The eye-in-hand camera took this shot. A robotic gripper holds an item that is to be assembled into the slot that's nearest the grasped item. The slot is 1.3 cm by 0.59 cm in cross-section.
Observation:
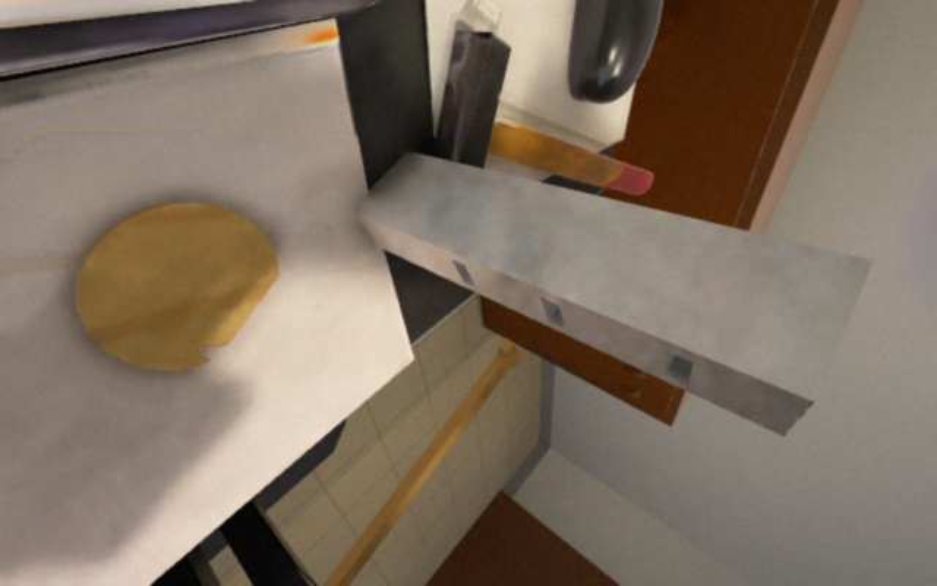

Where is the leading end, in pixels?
(514, 347)
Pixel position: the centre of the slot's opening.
(553, 313)
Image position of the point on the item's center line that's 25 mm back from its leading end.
(459, 421)
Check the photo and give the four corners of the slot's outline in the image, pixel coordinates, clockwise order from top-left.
(540, 297), (558, 304), (565, 328), (548, 320)
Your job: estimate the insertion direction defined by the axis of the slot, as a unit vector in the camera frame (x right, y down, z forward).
[0.59, -0.75, 0.30]
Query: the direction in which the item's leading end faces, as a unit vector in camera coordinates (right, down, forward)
[0.61, -0.75, 0.24]
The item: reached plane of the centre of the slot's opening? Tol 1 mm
No
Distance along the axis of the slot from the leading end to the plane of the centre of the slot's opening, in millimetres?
15.4 mm
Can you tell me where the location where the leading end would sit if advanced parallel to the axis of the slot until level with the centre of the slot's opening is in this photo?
(544, 306)
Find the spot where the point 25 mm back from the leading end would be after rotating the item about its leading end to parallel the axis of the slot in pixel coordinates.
(461, 422)
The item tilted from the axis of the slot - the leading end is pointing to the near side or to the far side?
Near side
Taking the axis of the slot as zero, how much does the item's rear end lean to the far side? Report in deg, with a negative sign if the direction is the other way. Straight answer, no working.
+4
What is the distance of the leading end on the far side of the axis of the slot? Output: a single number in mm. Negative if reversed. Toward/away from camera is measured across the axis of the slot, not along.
-0.6
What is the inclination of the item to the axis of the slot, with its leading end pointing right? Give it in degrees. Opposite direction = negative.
+1
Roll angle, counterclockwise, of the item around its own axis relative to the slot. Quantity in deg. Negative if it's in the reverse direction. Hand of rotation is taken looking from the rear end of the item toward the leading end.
-1
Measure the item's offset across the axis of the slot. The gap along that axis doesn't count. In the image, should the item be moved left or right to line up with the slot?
Right
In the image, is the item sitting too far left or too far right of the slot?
Left
